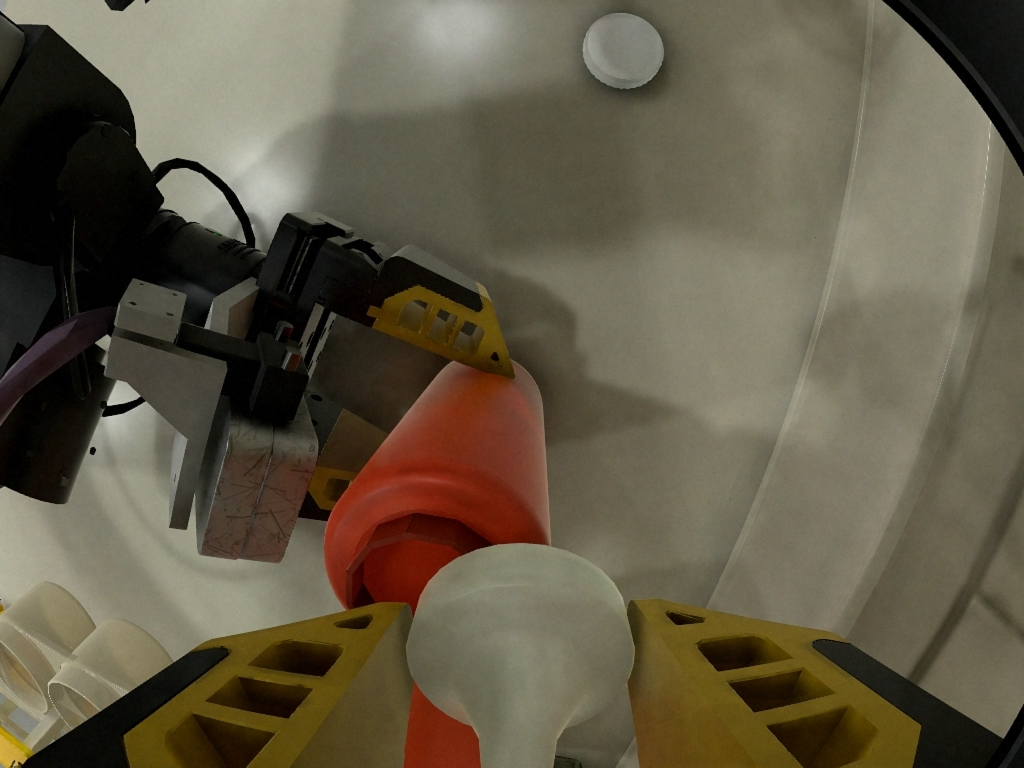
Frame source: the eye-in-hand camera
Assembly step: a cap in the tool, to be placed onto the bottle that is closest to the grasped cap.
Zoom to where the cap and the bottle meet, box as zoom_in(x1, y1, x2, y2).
zoom_in(150, 208, 710, 768)
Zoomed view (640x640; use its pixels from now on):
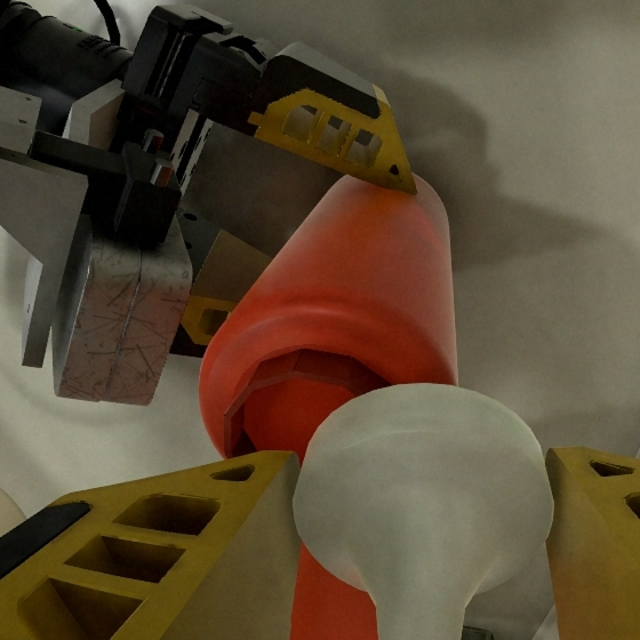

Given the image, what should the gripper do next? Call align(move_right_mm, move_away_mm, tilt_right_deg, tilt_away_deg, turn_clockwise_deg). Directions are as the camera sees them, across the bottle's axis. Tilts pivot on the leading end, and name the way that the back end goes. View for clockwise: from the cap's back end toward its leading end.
align(-19.9, 4.6, 0, -1, 0)
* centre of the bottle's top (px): (312, 453)
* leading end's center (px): (424, 477)
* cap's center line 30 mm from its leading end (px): (419, 620)
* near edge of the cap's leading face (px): (446, 380)
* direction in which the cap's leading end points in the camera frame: [0.03, -0.26, 0.97]
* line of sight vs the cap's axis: 41°
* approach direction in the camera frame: [0.03, -0.24, 0.97]
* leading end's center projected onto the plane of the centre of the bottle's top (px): (424, 451)
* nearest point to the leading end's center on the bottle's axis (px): (304, 478)
